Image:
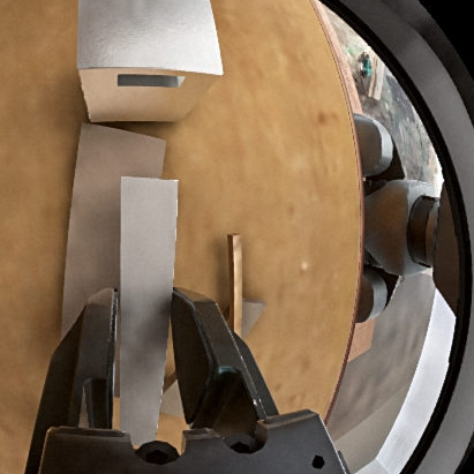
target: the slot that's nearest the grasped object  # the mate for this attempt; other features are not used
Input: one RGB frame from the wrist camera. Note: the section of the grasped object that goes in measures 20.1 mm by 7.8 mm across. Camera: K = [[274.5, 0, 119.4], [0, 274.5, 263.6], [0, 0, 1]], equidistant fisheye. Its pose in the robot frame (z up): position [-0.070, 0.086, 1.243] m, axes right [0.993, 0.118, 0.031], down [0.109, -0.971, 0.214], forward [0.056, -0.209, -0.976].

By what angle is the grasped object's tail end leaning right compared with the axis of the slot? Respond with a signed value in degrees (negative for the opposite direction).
-3

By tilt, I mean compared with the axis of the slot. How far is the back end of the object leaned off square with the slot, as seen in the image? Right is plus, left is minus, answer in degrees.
-3°

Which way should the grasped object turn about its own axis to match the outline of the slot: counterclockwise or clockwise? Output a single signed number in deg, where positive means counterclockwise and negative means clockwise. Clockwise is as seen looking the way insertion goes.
-11

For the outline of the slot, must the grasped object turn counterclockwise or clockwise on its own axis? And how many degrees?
11 degrees clockwise

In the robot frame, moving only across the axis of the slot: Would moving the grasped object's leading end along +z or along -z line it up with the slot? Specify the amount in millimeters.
10 mm +z

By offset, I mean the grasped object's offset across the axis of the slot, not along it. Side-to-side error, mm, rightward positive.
-2 mm

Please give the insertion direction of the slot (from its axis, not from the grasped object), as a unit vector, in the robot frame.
[-0.15, 0.99, 0.00]

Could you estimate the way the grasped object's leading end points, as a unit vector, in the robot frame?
[-0.10, 1.00, 0.02]

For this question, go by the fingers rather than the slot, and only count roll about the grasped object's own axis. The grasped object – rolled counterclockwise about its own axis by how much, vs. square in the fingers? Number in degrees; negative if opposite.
+8

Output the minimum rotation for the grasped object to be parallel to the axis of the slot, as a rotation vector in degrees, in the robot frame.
[-1, 0, 3]

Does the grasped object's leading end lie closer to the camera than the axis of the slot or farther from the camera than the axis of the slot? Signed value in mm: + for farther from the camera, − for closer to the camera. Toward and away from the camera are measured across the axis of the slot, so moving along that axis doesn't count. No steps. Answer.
+10

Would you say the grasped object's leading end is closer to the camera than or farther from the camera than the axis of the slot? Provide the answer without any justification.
Farther
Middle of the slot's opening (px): [150, 80]
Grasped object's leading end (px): [149, 178]
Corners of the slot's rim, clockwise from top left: [117, 74], [185, 76], [178, 87], [116, 86]
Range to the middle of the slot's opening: 10.0 cm
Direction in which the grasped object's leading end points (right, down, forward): [0.02, -0.97, -0.23]
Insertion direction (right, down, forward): [-0.03, -0.98, -0.22]
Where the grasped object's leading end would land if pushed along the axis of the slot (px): [146, 91]
